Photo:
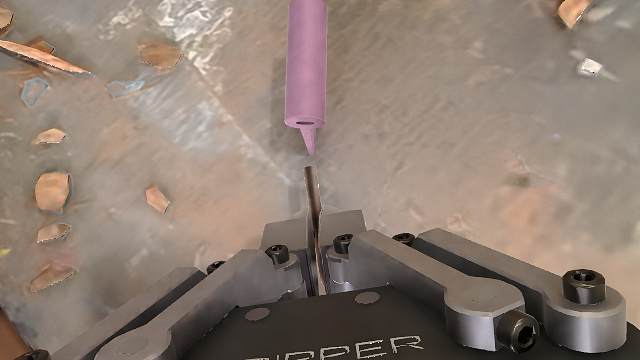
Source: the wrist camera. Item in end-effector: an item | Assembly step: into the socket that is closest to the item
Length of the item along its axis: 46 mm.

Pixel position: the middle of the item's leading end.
x=309, y=166

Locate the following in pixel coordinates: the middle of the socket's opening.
x=305, y=123

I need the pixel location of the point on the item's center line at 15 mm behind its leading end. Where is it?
x=315, y=206

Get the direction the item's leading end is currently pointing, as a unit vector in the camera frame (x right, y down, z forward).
[-0.16, -0.97, 0.20]

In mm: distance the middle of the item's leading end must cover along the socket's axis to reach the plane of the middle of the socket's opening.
13.9 mm

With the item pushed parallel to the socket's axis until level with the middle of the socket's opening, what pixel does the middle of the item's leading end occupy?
x=310, y=129

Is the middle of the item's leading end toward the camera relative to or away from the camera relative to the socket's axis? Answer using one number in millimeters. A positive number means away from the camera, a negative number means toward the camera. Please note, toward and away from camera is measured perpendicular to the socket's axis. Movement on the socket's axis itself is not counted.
7.8

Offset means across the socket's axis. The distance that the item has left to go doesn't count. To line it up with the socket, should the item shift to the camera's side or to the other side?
the camera's side

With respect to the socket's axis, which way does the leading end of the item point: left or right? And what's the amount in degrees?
10.0° left
